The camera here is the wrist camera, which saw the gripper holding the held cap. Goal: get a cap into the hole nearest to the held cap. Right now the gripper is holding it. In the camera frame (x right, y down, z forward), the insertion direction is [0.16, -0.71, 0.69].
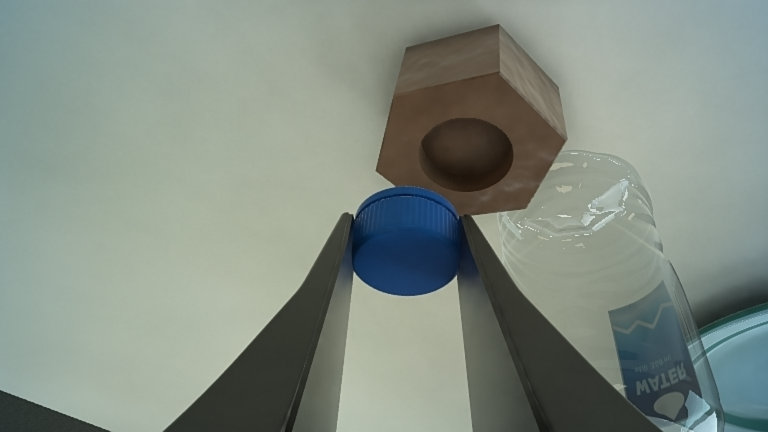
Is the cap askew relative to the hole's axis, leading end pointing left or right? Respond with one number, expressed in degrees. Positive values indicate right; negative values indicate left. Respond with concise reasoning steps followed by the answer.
Leading end at (406, 224)
10 mm back along its center line: (405, 251)
If it were straight, that would be at (402, 251)
The difference has a component of 3.7 px right
At about 3.65 px/mm, that's 3.7 / 3.65 = 1.0 mm
Its rear end leans asin(1.0 / 10) = 6° that way, so its leading end points left
Final answer: -6

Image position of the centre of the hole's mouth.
(464, 157)

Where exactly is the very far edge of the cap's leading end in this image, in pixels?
(404, 258)

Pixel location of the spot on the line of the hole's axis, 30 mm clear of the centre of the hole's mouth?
(460, 222)

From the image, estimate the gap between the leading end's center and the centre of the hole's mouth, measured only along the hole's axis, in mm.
33.4 mm

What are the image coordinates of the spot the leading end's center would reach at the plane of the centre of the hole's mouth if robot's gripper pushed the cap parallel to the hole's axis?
(418, 152)
